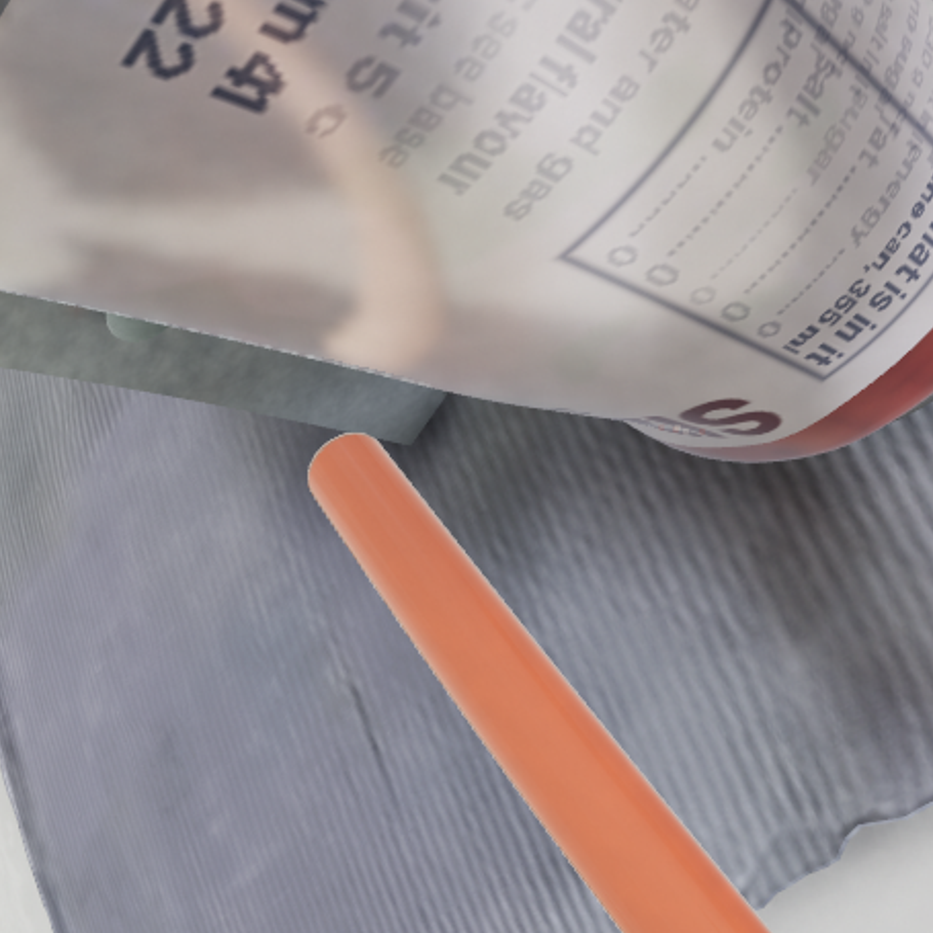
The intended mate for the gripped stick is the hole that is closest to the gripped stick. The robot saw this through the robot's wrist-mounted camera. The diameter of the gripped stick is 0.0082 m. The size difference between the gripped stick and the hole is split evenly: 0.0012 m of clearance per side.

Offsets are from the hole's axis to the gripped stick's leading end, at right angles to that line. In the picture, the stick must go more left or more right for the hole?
More left
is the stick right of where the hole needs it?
yes
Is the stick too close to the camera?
Yes.
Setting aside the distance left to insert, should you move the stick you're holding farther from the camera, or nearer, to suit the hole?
Farther
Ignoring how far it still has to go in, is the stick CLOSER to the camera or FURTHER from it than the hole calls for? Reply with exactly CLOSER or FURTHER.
CLOSER
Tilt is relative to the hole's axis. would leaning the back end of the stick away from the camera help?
yes
